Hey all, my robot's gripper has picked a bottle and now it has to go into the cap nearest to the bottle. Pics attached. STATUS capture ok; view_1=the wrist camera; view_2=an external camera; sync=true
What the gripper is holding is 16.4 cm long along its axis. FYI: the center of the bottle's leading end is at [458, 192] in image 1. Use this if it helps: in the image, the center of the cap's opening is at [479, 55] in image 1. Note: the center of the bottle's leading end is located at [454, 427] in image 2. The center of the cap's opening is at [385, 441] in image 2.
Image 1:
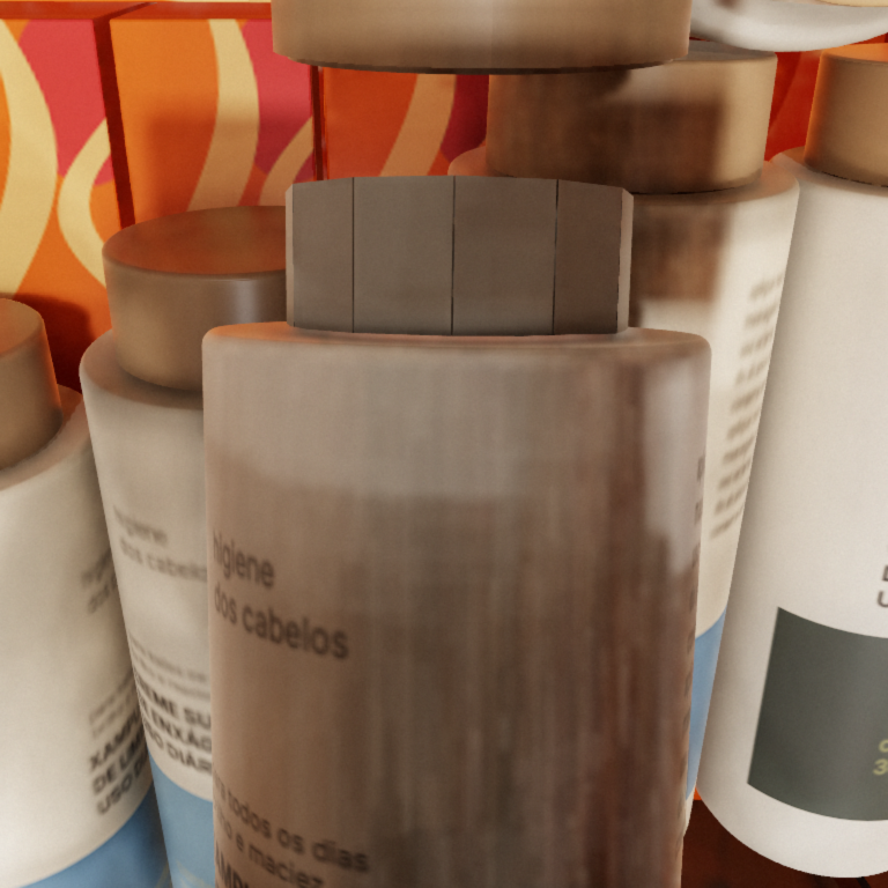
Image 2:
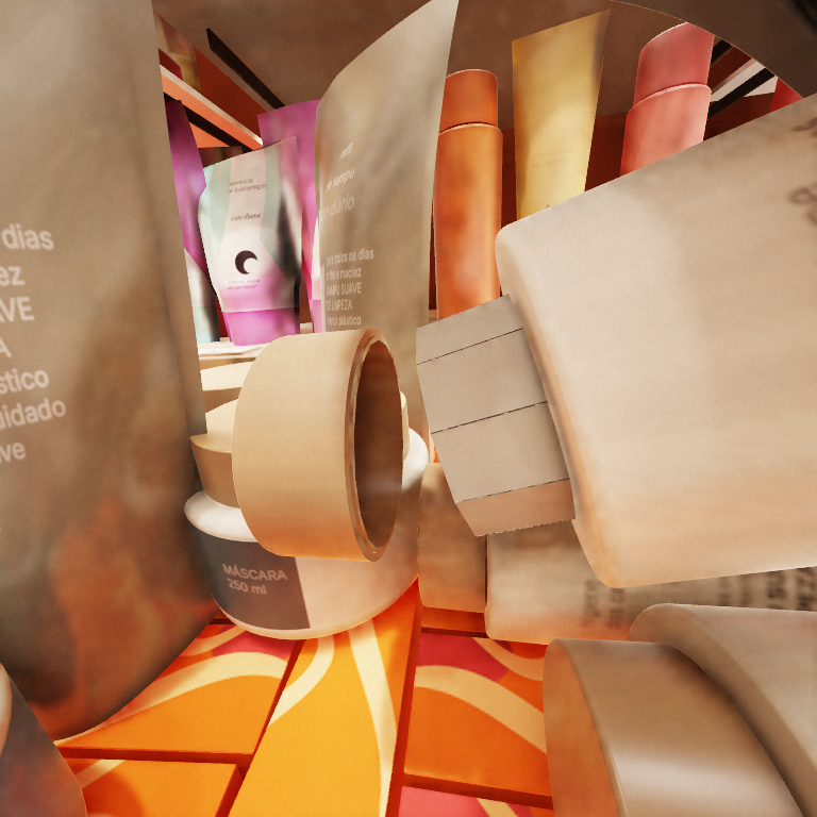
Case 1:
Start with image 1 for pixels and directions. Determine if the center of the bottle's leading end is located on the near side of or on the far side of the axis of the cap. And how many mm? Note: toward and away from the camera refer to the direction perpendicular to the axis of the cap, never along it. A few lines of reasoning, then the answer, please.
Image 1: leading end at [458, 192], cap at [479, 55]
Image 2: leading end at [454, 427], cap at [385, 441]
Let g be the gap along the axis, d the offset away from image 1's camera, and s the offset to the right in image 1
s ≈ -2.2 mm
In image 1 it looks 14.7 mm out along the axis: 1.0 g - 0.08 d = 14.7
In image 2 it looks -2.5 mm across the axis (down is positive): 0.84 d - 0.54 s = -2.5
Solving: g = 14.3 mm, d = -4.4 mm
Answer: near side, 4.4 mm

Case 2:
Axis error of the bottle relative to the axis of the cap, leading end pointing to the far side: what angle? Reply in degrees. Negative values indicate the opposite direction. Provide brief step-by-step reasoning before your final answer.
Leading end at [458, 192]
50 mm back along its center line: [451, 611]
If it were straight, that would be at [454, 563]
The difference has a component of 61.4 px to the near side
At about 4.35 px/mm, that's 61.4 / 4.35 = 14.1 mm
Its rear end leans asin(14.1 / 50) = 16° that way, so its leading end points to the far side
Answer: +16

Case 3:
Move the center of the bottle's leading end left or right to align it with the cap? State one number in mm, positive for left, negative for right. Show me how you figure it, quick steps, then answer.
Leading end at [458, 192], cap at [479, 55]
Gap along the axis ≈ 14.4 mm
Pushed straight in, it lands at [459, 58]
Its miss has a component of 19.7 px left
Scale that way ≈ 9.07 px/mm
Offset = 19.7 / 9.07 = 2.2 mm
Answer: -2.2
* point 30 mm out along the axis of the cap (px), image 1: [475, 311]
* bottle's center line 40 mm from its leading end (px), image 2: [701, 360]
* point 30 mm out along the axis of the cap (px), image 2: [537, 439]
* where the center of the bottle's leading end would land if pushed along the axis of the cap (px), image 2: [380, 428]
